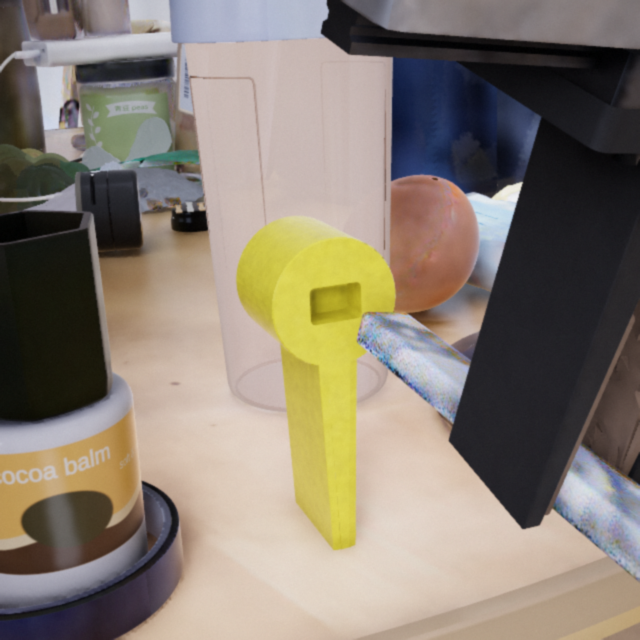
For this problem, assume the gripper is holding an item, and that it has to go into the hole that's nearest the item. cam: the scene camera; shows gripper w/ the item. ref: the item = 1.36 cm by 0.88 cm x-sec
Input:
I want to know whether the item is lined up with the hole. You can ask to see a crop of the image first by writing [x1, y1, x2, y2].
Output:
[250, 160, 530, 440]
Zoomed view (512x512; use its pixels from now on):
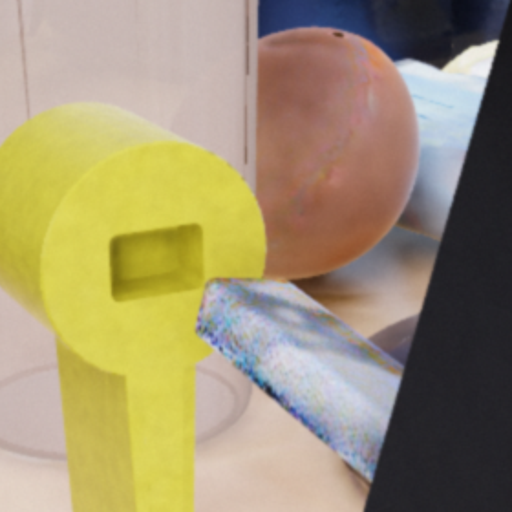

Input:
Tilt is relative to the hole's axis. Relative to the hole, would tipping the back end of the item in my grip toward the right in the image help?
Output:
No

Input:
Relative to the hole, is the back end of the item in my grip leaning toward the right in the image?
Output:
Yes

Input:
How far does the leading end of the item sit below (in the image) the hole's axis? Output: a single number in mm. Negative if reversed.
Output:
-1.5

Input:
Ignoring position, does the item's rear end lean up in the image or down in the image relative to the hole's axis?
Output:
Down

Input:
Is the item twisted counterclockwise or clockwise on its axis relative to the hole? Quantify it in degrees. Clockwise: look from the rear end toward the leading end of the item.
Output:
12.2° clockwise

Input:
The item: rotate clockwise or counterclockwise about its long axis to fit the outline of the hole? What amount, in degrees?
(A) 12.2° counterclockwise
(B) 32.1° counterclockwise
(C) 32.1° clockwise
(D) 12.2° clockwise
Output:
A

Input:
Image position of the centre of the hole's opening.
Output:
[157, 262]

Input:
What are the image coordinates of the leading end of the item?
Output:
[238, 304]

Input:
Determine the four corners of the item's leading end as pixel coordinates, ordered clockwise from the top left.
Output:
[204, 274], [286, 275], [271, 333], [189, 333]

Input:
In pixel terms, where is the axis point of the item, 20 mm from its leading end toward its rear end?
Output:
[318, 367]

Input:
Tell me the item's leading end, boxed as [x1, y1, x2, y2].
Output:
[189, 274, 286, 333]

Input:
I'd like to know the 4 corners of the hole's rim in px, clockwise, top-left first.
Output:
[108, 236], [202, 221], [204, 288], [111, 303]

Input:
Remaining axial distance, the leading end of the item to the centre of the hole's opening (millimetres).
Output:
27.8 mm

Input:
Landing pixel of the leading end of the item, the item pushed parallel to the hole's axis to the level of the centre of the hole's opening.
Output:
[159, 252]

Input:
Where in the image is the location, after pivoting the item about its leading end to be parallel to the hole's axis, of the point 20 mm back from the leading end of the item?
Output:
[305, 348]
